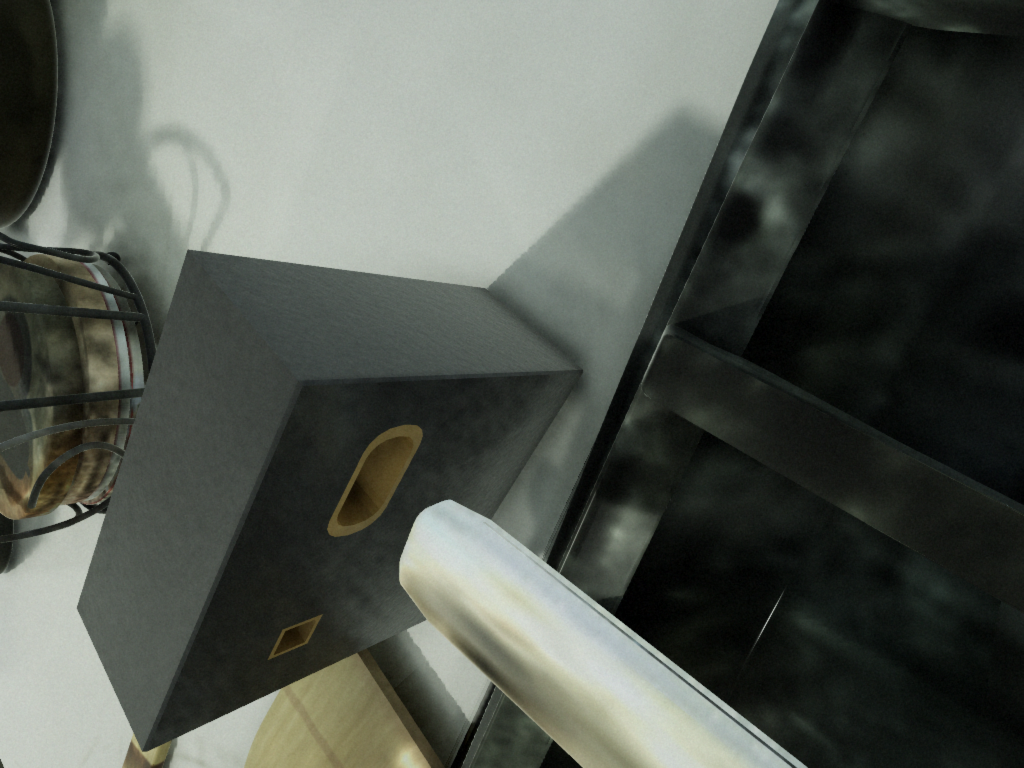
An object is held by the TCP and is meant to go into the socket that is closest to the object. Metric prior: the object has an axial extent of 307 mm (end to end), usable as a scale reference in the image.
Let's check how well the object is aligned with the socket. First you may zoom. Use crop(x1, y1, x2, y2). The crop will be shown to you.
crop(120, 228, 660, 768)
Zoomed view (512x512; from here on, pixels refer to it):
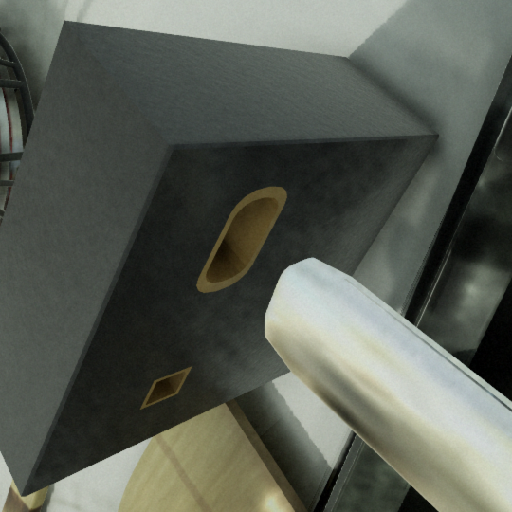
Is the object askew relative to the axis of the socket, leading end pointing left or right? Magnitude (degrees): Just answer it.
9° left
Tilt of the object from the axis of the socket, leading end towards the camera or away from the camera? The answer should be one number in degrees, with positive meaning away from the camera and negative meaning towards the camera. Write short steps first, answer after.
If it were straight, the object would be seen about 67° from end-on
It's seen about 64° from end-on
Its tail end leans 67 - 64 = 3° towards the camera, so its leading end points away from the camera
Answer: 3
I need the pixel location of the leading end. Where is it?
(283, 291)
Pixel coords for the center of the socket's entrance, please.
(242, 241)
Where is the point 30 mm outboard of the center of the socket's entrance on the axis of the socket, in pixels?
(346, 366)
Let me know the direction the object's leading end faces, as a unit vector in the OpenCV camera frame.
[-0.75, -0.47, 0.46]
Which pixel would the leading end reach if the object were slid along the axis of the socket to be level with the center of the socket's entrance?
(241, 241)
